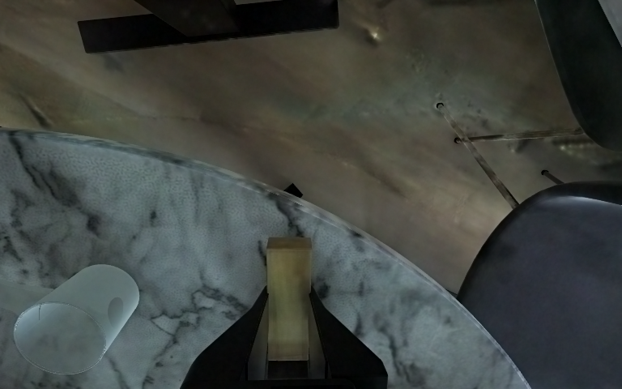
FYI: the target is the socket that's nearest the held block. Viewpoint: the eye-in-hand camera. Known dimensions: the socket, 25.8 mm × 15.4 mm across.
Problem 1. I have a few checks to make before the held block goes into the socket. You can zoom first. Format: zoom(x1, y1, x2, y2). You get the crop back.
zoom(190, 169, 410, 389)
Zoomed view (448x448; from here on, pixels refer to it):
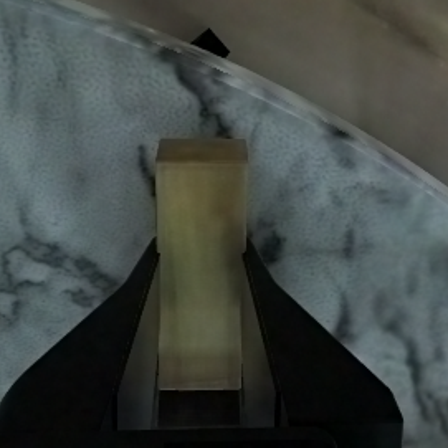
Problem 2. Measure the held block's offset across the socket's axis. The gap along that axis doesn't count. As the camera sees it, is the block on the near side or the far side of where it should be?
the far side
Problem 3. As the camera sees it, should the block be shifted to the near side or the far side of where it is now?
the near side
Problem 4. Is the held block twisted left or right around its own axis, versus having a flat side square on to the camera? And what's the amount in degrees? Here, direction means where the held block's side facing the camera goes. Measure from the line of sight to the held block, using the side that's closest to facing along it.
left, 1 degree
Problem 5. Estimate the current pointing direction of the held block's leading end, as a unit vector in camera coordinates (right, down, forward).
[-0.03, 0.95, 0.30]
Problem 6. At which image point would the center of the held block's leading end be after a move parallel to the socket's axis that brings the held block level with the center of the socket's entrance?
(200, 378)
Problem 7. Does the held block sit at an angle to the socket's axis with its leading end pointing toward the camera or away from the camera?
toward
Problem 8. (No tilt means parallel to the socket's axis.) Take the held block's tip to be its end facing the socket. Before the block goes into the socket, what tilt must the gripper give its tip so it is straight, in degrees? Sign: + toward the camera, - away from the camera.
-22°
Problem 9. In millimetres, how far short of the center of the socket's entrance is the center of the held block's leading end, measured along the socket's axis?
4.2 mm
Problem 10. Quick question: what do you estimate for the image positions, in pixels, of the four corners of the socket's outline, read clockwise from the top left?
(157, 374), (240, 371), (242, 424), (154, 427)
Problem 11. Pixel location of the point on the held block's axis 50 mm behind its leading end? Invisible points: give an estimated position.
(201, 230)
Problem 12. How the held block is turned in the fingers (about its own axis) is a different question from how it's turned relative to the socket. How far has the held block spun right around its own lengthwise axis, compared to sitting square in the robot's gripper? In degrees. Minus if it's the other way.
-1
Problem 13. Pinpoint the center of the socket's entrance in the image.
(198, 398)
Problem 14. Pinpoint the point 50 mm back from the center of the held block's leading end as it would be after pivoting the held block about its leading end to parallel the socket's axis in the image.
(199, 283)
